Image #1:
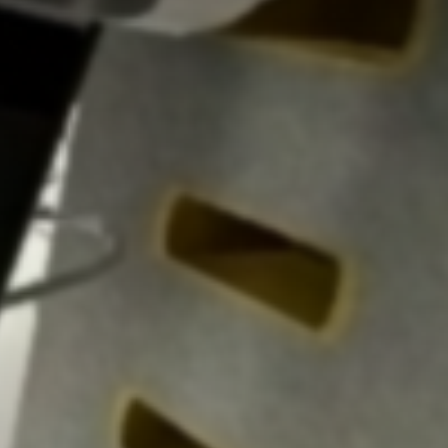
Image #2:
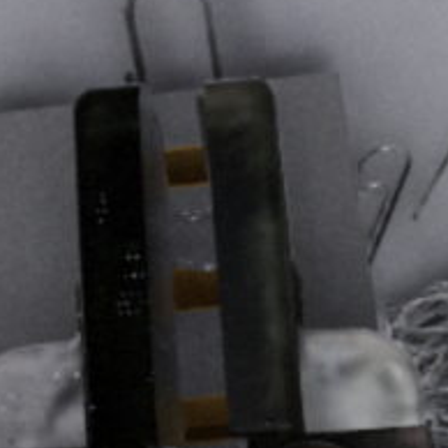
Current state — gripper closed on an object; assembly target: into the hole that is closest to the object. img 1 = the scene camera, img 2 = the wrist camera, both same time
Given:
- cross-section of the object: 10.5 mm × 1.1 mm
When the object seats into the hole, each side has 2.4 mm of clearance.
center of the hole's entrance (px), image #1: (243,255)
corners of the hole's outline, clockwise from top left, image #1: (175,188), (347,259), (325,336), (160,252)
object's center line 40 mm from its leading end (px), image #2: (167,40)
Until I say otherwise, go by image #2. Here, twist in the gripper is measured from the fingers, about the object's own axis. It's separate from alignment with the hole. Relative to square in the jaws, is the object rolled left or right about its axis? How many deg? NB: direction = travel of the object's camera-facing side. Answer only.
right, 1°
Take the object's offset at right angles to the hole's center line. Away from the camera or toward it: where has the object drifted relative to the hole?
Toward it
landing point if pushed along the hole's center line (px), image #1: (244,220)
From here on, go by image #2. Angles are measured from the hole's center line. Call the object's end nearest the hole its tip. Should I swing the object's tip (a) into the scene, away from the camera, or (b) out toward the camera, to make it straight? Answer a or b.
a
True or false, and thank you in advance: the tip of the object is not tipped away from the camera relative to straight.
True
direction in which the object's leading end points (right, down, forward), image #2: [0.09, 0.78, 0.62]
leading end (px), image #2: (210,270)
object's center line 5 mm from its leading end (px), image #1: (50,243)
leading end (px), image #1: (109,224)
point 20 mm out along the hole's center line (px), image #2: (196,230)
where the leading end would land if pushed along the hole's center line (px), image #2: (220,303)
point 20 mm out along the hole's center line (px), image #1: (26,266)
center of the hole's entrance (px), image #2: (214,286)
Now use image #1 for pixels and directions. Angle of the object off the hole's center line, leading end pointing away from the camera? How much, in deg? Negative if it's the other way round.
-7
